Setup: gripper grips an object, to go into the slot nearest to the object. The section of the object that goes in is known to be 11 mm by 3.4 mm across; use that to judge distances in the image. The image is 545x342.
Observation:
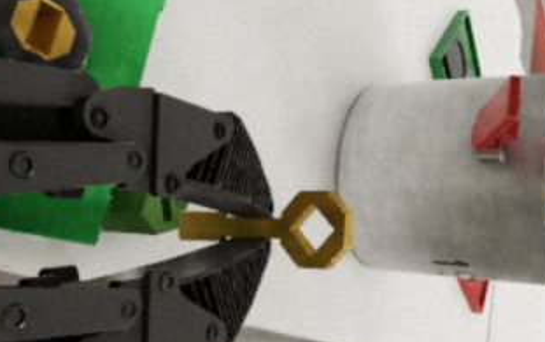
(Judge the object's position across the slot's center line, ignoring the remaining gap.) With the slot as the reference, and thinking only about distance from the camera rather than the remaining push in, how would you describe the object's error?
Closer to the camera than the target

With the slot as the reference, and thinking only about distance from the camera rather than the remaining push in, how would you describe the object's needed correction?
Further from the camera

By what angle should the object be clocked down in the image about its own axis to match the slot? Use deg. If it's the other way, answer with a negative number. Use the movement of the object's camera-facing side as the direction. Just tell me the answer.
13

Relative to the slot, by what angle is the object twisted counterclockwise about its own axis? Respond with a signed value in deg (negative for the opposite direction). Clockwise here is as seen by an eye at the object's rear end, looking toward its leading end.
-13

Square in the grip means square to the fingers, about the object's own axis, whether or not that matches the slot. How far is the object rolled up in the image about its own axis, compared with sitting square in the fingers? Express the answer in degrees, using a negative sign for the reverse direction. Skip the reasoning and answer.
-1

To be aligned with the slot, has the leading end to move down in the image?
no

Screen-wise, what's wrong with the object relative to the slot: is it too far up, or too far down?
It's too far down on the screen.

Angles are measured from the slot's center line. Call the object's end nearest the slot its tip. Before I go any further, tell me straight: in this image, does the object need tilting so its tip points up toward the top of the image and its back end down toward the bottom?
Yes

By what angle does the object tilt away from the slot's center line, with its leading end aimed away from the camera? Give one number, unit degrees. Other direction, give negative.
1

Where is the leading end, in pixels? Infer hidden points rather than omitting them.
(179, 225)

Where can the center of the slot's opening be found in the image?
(166, 207)

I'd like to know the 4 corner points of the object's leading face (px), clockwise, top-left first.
(177, 211), (182, 211), (182, 238), (176, 238)

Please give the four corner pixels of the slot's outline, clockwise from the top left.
(160, 193), (168, 191), (172, 220), (164, 222)

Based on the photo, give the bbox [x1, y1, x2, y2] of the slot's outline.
[160, 191, 172, 222]

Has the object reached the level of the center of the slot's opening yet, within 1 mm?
no

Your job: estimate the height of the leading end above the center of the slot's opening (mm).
10.9 mm

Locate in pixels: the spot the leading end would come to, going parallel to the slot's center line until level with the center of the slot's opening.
(158, 223)
